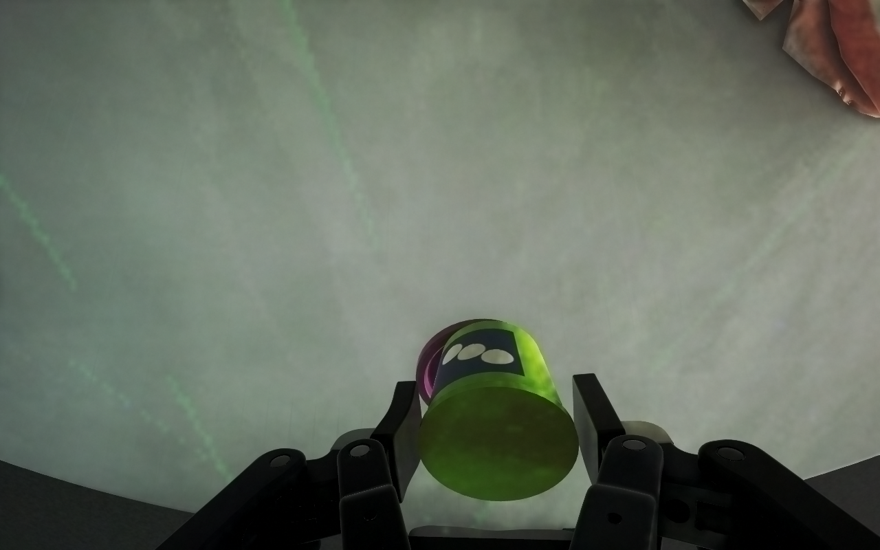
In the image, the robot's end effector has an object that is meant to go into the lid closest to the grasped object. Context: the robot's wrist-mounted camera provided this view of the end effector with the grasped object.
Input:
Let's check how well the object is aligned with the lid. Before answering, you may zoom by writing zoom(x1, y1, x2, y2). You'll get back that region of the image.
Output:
zoom(350, 230, 600, 480)
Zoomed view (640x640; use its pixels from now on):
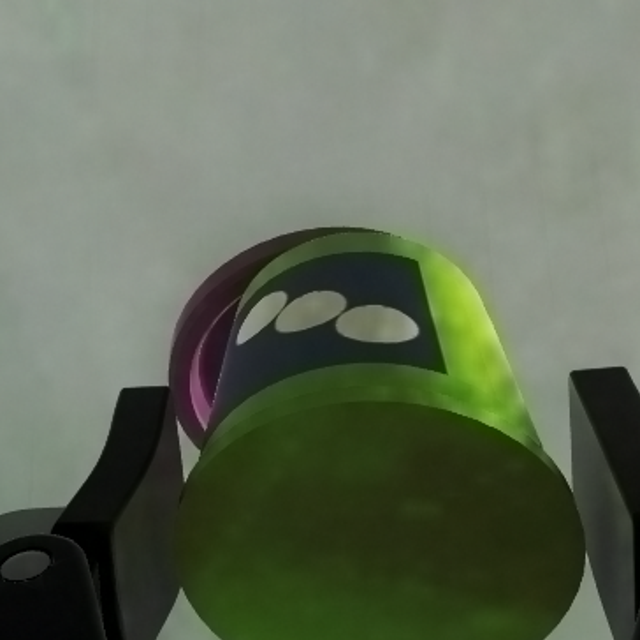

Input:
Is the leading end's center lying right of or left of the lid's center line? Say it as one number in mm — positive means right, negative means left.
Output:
5.5

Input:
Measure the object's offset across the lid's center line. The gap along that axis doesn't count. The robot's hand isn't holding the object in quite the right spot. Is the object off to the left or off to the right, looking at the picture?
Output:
It's off to the right.

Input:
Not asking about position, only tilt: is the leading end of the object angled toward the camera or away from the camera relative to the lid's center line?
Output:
away

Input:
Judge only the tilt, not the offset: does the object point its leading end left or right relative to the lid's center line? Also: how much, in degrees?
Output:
right, 5°

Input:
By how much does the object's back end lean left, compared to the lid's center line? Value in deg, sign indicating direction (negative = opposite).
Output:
5

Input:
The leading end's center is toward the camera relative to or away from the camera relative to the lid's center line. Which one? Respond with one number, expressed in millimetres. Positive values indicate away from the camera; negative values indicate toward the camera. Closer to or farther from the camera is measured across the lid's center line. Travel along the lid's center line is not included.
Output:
-10.5

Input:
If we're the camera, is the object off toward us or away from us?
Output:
toward us

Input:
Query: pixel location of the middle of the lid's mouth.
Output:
[329, 379]

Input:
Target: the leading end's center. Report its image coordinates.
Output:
[359, 330]

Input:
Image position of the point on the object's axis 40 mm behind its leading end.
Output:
[360, 521]

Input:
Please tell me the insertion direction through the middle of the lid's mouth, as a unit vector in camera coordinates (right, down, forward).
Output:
[0.00, -0.44, 0.90]

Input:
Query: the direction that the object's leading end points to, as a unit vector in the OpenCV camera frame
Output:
[0.09, -0.42, 0.90]

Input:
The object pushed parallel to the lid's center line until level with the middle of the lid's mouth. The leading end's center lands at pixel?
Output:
[358, 321]
